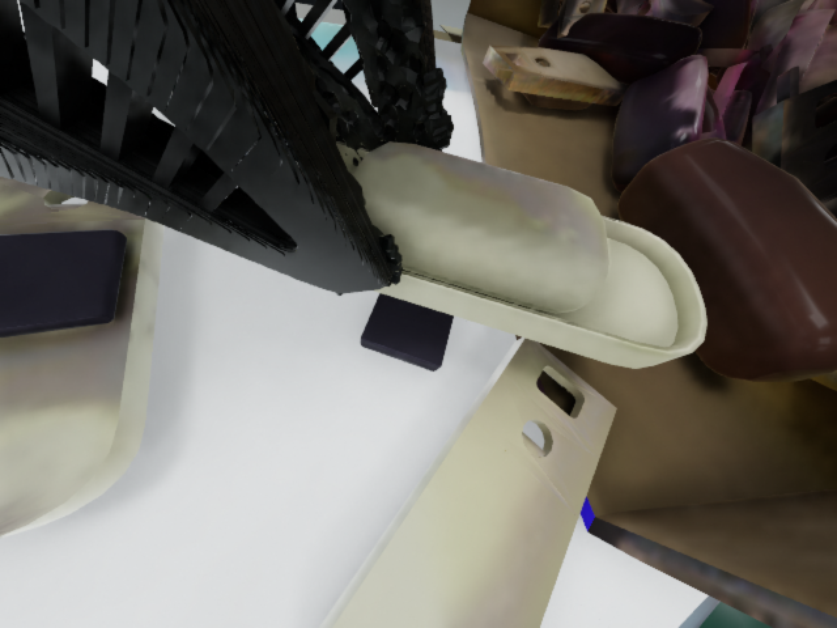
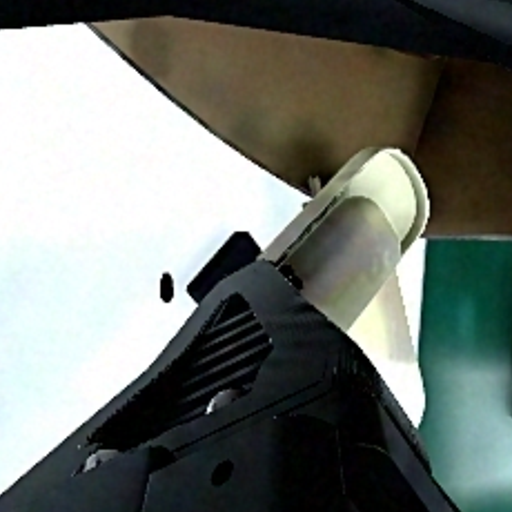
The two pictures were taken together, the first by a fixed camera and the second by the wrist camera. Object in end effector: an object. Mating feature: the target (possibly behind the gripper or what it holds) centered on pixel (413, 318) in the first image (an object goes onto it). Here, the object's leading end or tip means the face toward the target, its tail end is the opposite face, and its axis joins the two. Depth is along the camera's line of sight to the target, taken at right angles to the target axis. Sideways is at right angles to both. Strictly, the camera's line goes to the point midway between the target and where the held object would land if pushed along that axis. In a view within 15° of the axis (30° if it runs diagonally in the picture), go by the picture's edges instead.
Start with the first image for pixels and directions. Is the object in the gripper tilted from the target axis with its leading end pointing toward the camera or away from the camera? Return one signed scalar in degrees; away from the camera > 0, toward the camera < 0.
0

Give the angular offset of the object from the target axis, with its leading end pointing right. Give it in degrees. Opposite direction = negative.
7

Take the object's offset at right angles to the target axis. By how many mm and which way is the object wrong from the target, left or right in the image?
2.8 mm left

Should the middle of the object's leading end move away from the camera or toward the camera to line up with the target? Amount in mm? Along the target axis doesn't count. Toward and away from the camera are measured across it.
4.3 mm toward

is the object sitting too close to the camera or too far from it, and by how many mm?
too far from the camera, 4.3 mm

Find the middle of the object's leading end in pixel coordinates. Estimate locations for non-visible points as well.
(434, 245)

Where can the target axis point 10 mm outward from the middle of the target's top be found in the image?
(419, 304)

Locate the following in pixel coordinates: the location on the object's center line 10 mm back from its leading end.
(442, 210)

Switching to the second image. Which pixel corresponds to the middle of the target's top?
(244, 287)

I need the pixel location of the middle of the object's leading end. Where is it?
(295, 292)

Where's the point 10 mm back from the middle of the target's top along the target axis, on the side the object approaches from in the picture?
(264, 290)

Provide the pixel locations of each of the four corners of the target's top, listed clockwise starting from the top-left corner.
(248, 229), (288, 283), (240, 348), (194, 291)

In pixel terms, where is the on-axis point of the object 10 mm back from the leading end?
(317, 299)

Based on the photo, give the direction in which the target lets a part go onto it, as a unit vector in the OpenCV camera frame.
[-0.68, 0.10, 0.72]

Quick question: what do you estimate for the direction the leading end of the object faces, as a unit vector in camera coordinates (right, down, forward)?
[-0.61, 0.03, 0.80]

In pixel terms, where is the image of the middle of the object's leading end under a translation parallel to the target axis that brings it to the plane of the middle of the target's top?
(232, 283)

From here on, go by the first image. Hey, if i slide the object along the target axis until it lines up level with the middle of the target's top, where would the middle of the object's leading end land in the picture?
(410, 304)
